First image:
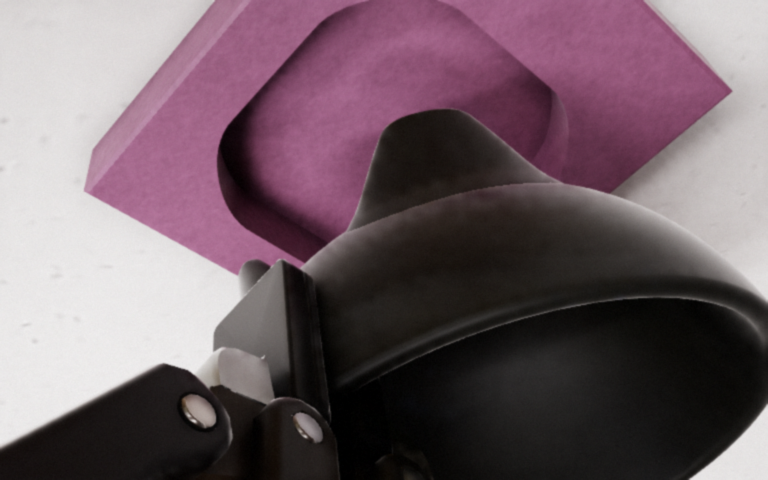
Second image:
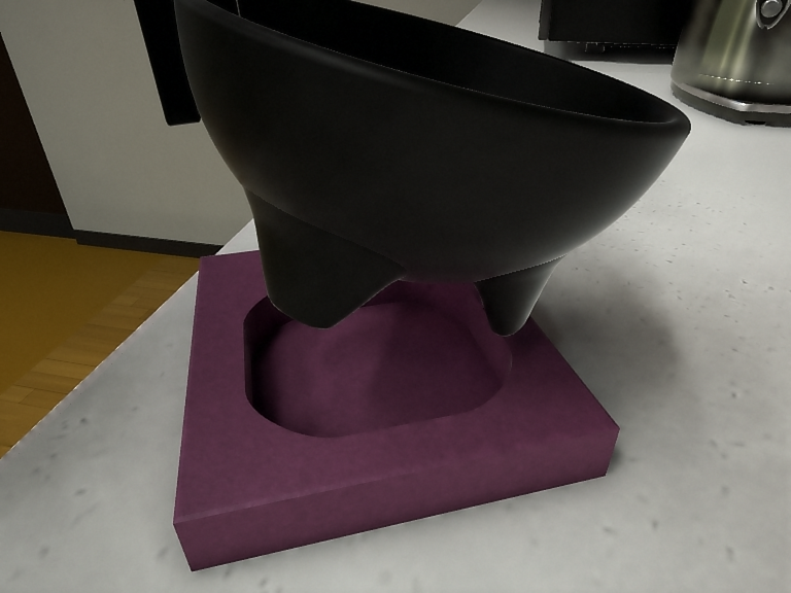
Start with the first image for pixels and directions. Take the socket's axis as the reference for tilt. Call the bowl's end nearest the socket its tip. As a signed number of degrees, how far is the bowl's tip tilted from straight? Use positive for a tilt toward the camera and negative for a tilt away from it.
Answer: +12°
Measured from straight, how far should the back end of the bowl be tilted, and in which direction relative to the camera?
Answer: 12°, toward the camera
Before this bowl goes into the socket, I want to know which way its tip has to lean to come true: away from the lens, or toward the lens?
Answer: Away from the lens
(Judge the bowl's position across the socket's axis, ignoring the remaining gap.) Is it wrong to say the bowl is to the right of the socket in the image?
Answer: No
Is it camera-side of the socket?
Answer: No.
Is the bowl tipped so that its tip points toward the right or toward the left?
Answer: Its tip points toward the left.
